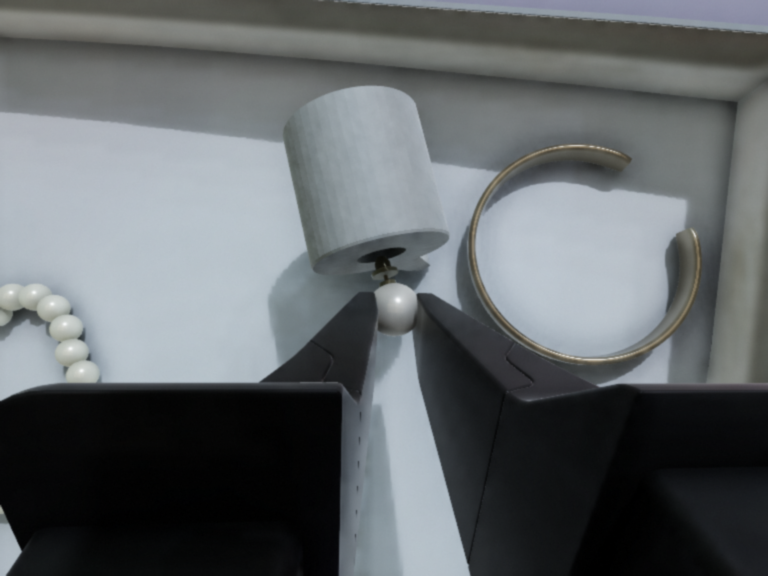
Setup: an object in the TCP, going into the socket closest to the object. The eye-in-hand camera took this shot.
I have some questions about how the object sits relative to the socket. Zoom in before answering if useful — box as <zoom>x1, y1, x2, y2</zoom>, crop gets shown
<zoom>290, 200, 440, 350</zoom>
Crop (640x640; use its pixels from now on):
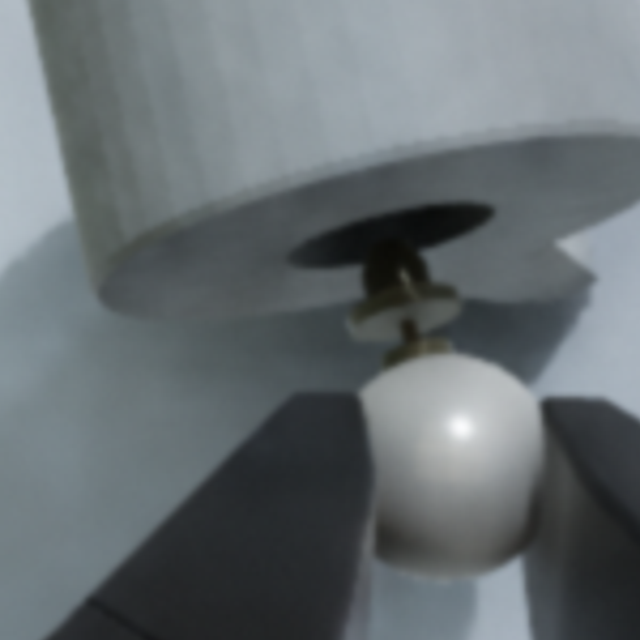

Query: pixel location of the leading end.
(386, 242)

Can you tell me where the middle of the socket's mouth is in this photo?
(390, 236)

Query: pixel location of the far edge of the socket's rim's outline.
(395, 257)

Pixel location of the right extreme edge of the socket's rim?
(495, 211)

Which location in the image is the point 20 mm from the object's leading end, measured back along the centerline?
(471, 569)

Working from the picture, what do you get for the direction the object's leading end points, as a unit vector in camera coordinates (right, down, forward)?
[-0.24, -0.94, 0.25]

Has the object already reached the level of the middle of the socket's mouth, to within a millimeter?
Yes

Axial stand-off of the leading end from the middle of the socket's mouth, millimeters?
0.3 mm

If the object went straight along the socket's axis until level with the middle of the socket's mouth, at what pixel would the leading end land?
(384, 236)

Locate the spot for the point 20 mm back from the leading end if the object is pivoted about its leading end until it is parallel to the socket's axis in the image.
(466, 574)

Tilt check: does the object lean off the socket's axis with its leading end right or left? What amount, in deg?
Left, 1°

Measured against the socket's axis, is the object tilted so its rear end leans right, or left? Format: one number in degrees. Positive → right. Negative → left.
1

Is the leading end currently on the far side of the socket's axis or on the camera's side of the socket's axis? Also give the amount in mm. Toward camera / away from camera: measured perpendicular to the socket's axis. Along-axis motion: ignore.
Camera's side, 0.5 mm

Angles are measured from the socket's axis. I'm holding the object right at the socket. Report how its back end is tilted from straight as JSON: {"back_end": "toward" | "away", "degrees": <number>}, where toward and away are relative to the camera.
{"back_end": "toward", "degrees": 7}

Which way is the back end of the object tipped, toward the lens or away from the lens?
Toward the lens

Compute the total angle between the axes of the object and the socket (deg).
7°
